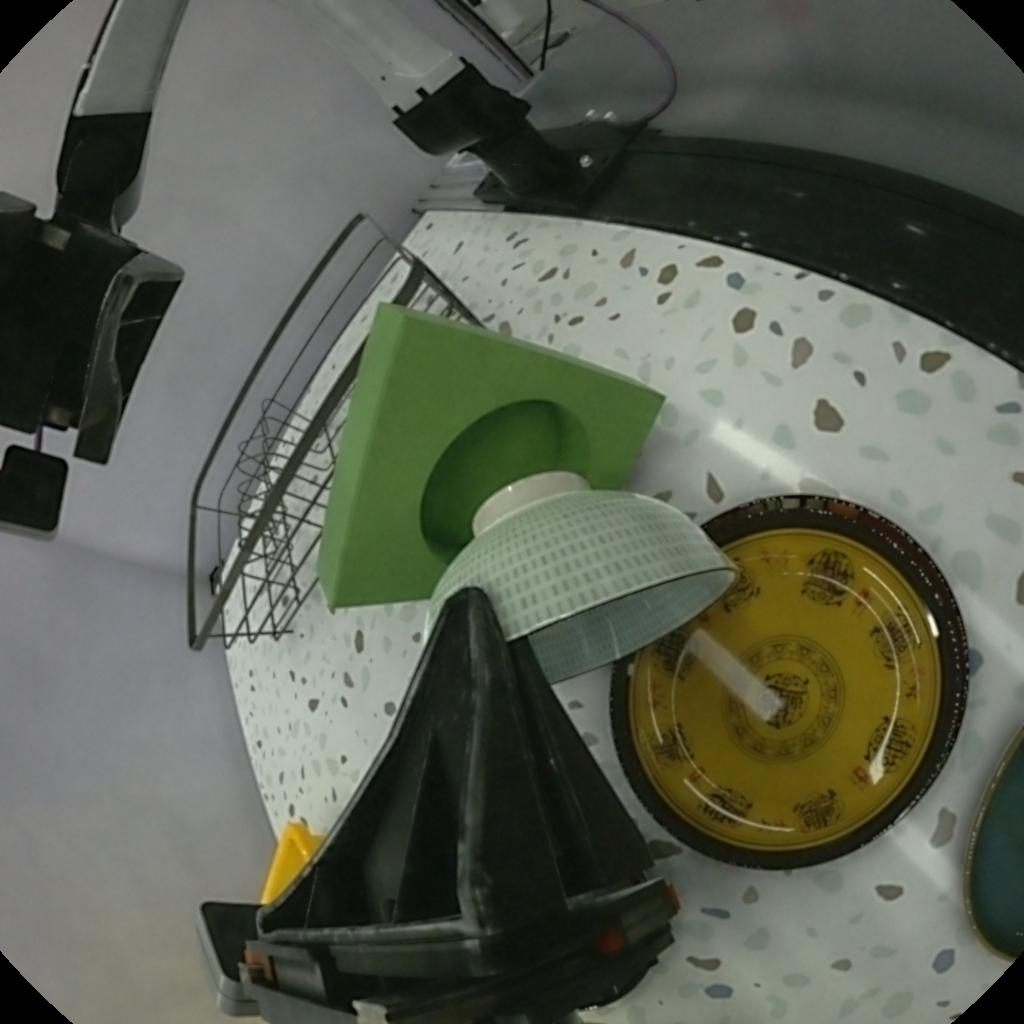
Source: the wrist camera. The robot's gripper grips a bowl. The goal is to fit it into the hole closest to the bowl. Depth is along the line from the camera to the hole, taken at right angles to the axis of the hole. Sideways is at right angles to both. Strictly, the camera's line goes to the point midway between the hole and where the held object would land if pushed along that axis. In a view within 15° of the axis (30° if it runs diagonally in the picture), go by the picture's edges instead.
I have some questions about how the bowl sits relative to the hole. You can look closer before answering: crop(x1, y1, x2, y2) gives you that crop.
crop(310, 350, 680, 720)
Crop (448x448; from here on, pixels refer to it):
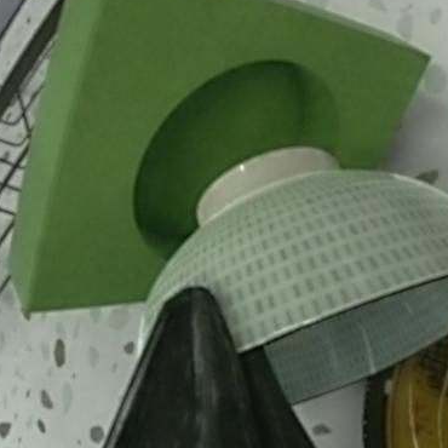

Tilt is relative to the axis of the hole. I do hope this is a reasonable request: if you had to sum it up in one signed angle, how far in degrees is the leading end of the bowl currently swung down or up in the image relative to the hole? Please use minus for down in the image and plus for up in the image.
+21°
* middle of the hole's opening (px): (245, 172)
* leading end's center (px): (268, 193)
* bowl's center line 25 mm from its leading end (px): (296, 261)
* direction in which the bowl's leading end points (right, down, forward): [-0.31, -0.82, 0.48]
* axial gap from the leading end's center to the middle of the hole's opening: 13.6 mm
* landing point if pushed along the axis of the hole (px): (245, 171)
